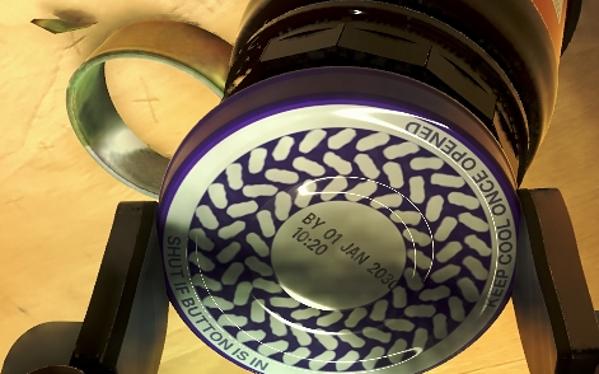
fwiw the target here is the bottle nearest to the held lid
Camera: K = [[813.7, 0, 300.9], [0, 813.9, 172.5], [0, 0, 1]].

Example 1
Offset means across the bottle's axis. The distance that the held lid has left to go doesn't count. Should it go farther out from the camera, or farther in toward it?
Farther in toward the camera, 1.8 mm.
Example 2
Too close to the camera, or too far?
Too far.
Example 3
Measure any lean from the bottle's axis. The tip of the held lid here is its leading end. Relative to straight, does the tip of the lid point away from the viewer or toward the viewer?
away
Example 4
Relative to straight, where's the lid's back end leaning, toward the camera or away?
It's leaning toward the camera.
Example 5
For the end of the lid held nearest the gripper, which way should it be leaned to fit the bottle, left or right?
left
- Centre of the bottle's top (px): (356, 174)
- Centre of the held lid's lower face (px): (337, 229)
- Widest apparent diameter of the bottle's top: 305 px
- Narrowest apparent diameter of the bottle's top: 214 px
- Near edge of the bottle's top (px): (397, 56)
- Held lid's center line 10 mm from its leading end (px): (338, 262)
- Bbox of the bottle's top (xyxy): [215, 46, 513, 275]
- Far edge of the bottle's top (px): (326, 264)
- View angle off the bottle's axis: 45.5°
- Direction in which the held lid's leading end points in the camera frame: [0.02, -0.53, 0.85]
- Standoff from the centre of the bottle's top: 13.3 mm
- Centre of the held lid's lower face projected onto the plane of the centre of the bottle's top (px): (354, 180)
